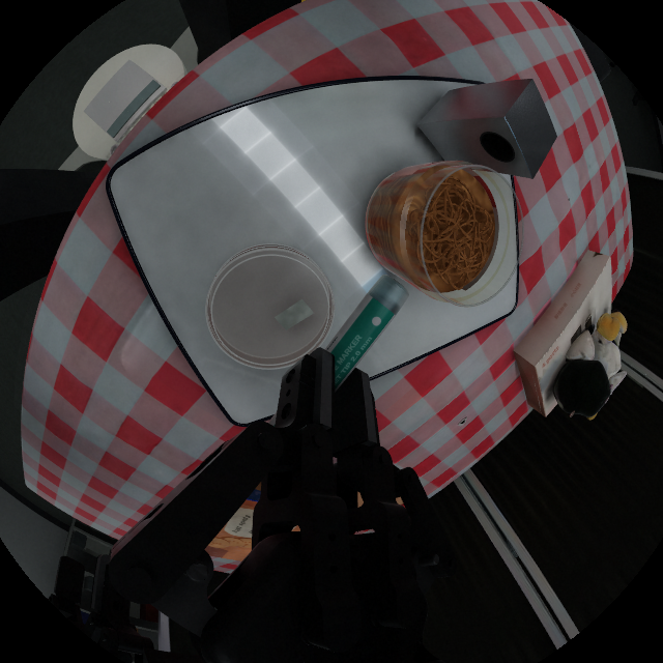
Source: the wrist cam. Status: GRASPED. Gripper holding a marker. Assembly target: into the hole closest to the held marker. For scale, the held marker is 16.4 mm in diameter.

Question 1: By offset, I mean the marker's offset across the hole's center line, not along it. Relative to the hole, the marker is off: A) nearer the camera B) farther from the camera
A

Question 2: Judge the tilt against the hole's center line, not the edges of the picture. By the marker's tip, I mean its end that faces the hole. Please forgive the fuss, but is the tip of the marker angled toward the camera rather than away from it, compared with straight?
No
